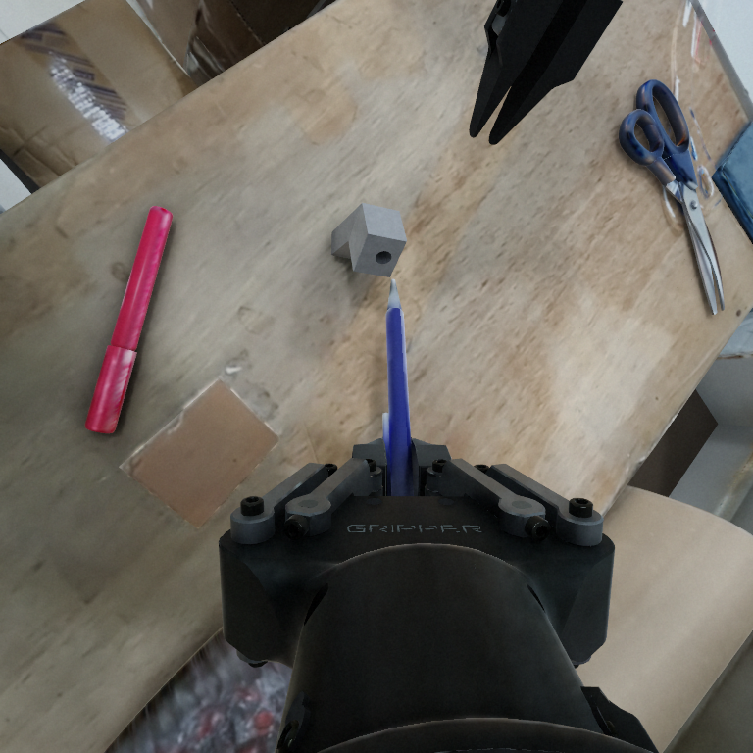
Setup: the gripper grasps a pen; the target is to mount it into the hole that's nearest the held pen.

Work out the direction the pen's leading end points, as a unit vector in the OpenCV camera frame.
[-0.02, -0.84, 0.55]

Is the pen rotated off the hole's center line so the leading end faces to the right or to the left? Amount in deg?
Right, 7 degrees

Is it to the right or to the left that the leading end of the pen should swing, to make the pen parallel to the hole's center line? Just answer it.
Left

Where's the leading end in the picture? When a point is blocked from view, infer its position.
(393, 280)

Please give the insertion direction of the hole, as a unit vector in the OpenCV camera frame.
[-0.13, -0.80, 0.58]

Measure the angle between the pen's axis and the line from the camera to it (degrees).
46 degrees

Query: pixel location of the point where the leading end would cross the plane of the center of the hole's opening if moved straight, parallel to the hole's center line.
(386, 250)

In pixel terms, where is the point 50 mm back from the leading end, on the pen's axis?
(396, 353)

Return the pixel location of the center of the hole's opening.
(383, 257)

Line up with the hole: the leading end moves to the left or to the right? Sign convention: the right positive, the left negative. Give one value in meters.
-0.003

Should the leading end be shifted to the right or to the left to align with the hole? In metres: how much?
Left, 0.003 m

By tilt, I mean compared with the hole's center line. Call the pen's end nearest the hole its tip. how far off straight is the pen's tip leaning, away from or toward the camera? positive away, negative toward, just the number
-2°

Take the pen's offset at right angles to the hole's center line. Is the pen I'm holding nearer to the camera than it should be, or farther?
It's nearer than it should be.

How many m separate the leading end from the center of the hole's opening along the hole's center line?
0.025 m

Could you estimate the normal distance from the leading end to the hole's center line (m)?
0.005 m
